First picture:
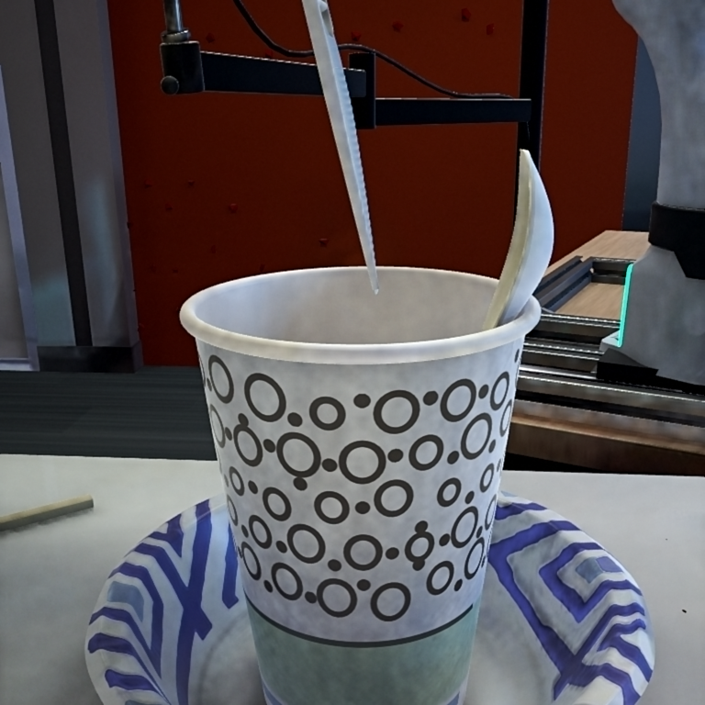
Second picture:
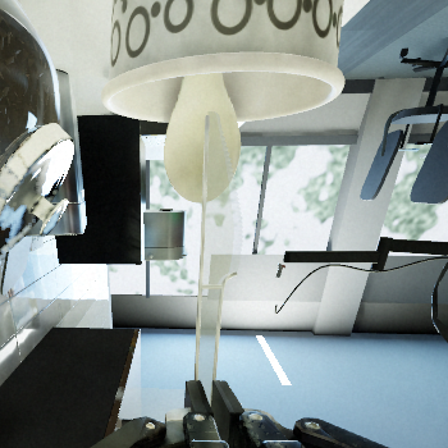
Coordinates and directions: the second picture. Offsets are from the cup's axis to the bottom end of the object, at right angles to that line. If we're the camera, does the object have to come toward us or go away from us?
toward us
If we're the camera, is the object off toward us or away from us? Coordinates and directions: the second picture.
away from us
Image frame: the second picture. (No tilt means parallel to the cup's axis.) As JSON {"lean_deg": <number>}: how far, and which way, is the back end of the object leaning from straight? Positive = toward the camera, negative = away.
{"lean_deg": 12}
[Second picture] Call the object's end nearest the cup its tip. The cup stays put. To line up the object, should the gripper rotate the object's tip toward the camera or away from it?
Rotate the tip 12° toward the camera.
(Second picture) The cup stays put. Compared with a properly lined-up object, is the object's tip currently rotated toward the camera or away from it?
The tip is rotated 12° away from the camera.
